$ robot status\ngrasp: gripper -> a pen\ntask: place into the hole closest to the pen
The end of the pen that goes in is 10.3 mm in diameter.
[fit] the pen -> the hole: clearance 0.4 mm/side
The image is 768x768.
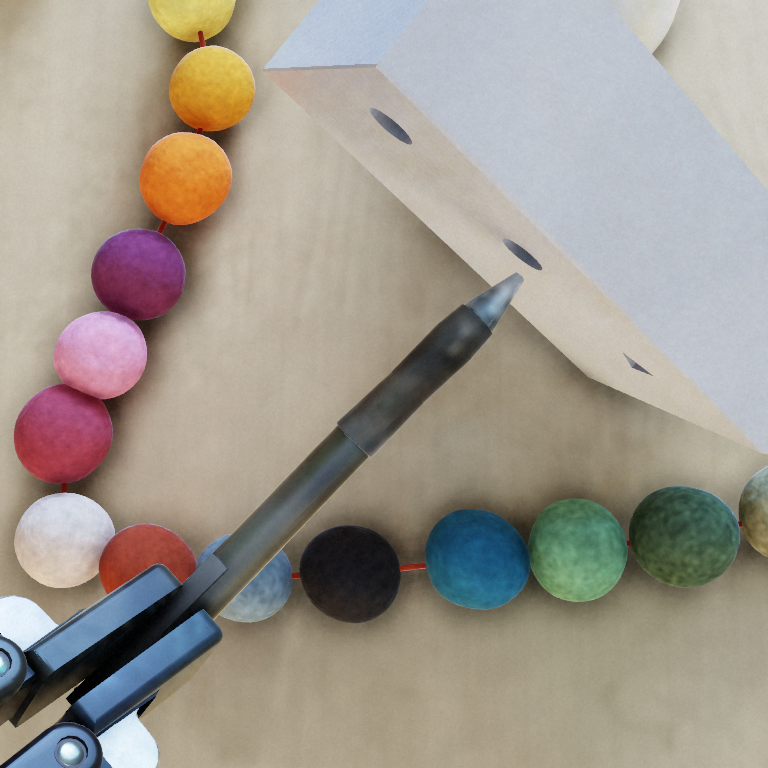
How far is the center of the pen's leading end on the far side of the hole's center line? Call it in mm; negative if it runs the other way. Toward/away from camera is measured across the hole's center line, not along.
-9.7
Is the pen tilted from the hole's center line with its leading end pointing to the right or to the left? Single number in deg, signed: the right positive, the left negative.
+6
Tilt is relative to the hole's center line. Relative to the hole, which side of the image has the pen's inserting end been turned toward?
Right
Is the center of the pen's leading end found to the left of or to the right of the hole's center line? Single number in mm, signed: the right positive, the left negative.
+2.6
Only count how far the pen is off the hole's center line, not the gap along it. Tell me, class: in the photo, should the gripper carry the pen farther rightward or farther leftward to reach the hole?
It should carry it farther leftward.
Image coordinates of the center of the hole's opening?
(522, 254)
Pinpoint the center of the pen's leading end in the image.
(520, 275)
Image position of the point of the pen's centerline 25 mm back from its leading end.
(438, 358)
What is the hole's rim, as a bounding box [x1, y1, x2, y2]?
[502, 238, 542, 270]
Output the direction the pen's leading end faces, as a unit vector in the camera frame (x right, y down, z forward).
[0.70, -0.71, 0.03]
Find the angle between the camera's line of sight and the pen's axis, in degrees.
80
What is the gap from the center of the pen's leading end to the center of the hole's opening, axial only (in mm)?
5.9
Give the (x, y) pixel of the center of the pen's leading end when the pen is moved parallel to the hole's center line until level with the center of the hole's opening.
(537, 254)
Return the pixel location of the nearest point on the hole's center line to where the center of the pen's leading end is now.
(505, 275)
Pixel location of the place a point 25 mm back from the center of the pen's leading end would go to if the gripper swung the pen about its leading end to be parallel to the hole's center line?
(447, 367)
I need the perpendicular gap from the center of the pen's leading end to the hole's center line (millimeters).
10.1
